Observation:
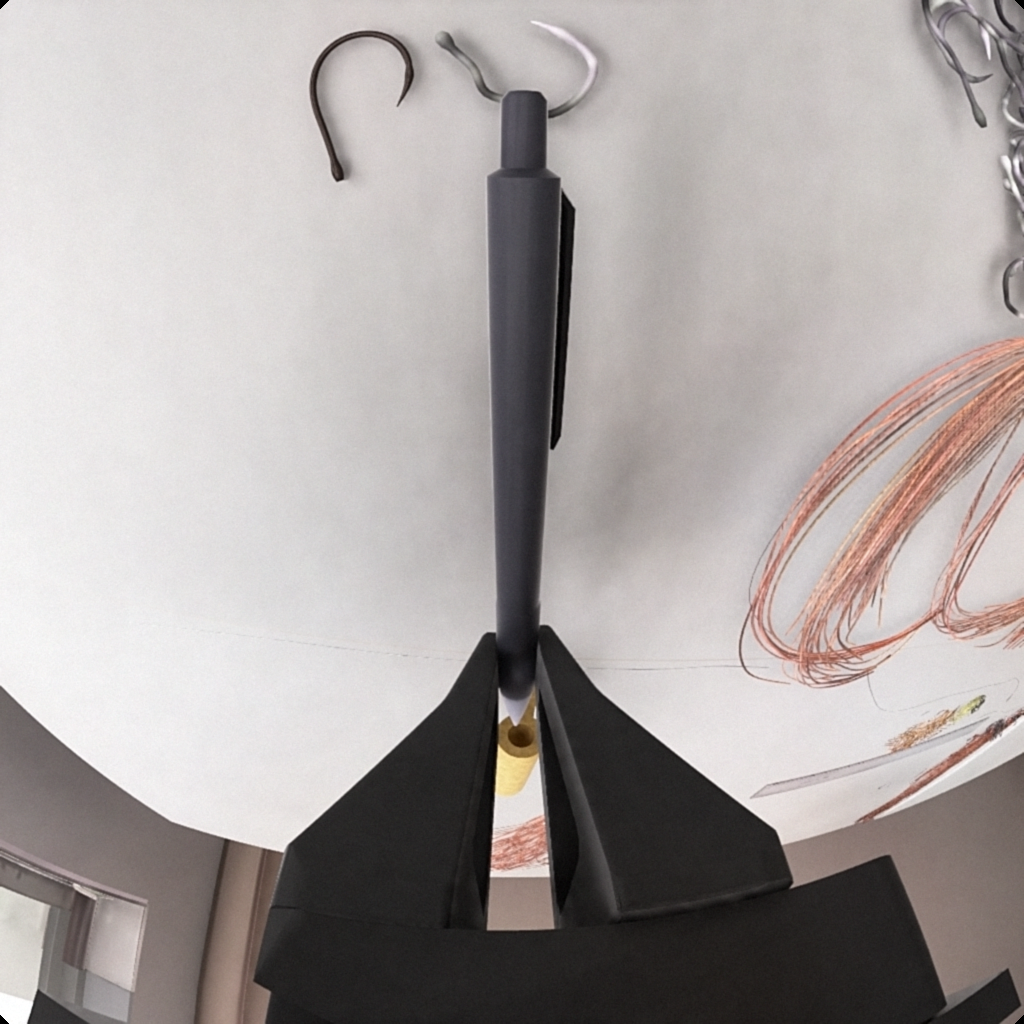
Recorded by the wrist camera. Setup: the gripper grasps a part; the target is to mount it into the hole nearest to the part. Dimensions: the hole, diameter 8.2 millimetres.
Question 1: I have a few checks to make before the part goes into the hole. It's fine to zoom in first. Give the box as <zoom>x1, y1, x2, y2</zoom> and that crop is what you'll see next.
<zoom>450, 680, 560, 790</zoom>
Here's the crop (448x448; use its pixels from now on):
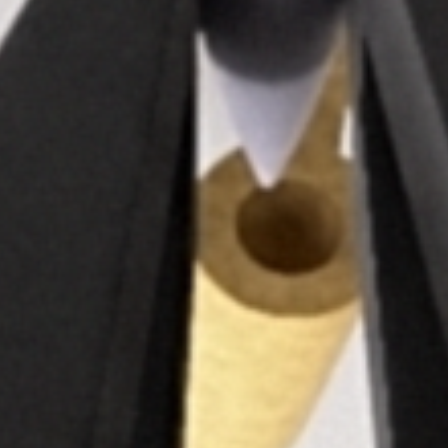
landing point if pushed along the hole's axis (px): (252, 230)
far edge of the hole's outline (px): (305, 180)
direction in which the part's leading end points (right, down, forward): [-0.01, 0.75, 0.67]
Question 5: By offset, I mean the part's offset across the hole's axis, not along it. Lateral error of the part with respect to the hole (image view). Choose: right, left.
Left
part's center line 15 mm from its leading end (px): (271, 92)
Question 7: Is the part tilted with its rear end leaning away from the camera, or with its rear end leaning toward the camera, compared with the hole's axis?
toward
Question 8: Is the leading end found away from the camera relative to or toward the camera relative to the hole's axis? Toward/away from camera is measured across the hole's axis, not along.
toward
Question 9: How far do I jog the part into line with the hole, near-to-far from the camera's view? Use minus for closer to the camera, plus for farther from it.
+1.3 mm
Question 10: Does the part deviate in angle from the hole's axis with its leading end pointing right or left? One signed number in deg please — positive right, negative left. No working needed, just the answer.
6
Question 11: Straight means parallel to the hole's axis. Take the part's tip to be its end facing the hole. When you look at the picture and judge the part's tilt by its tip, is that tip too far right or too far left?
The tip is too far right.
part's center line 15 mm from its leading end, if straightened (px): (298, 88)
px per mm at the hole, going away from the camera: 11.8
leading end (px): (267, 182)
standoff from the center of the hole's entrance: 8.9 mm
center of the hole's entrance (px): (289, 226)
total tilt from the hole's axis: 7 degrees
